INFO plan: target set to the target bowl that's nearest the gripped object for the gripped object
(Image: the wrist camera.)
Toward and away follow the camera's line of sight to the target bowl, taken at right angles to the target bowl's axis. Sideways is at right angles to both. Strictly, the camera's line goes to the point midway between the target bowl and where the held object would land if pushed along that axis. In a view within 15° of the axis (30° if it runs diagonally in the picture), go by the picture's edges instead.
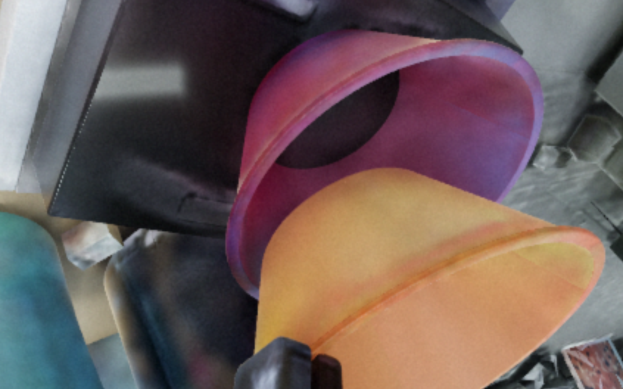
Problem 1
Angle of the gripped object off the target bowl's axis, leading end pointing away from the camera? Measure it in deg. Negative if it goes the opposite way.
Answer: -1
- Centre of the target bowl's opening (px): (391, 200)
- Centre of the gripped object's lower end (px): (344, 233)
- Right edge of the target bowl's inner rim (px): (532, 105)
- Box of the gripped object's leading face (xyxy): [261, 164, 424, 290]
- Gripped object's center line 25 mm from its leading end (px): (379, 288)
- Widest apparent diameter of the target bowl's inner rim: 335 px
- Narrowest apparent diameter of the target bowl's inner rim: 182 px
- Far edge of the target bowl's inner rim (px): (427, 262)
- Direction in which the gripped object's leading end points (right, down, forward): [-0.42, -0.75, 0.51]
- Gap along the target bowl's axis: 1 mm
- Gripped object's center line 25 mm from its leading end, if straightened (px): (379, 288)
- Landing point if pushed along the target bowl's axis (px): (343, 230)
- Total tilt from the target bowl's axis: 1°
